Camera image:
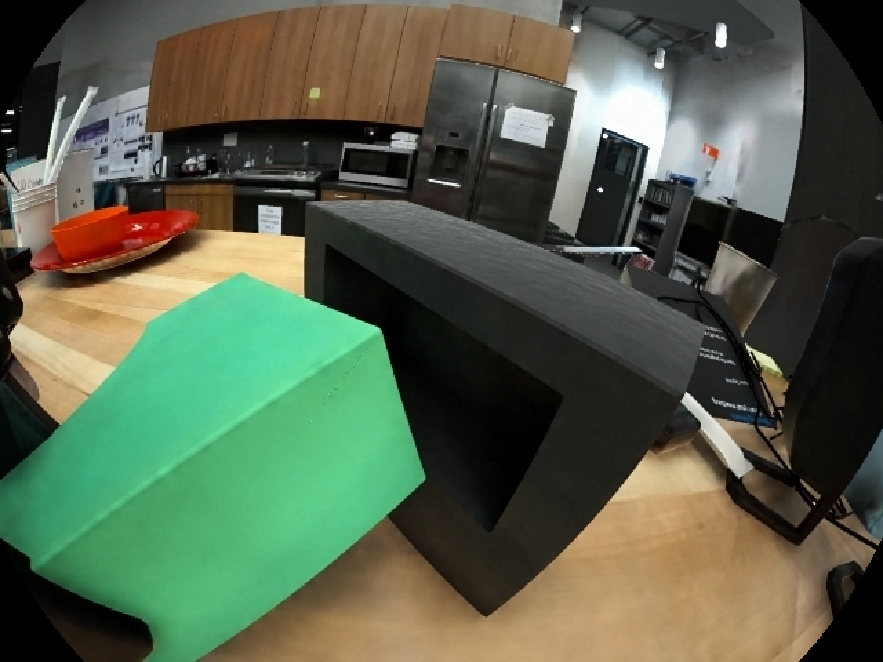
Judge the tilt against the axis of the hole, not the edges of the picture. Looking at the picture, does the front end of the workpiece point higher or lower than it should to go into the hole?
higher
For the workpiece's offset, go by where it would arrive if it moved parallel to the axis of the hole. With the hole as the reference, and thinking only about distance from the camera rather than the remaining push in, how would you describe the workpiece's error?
Further from the camera than the target
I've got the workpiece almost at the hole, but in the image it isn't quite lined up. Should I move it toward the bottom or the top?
bottom
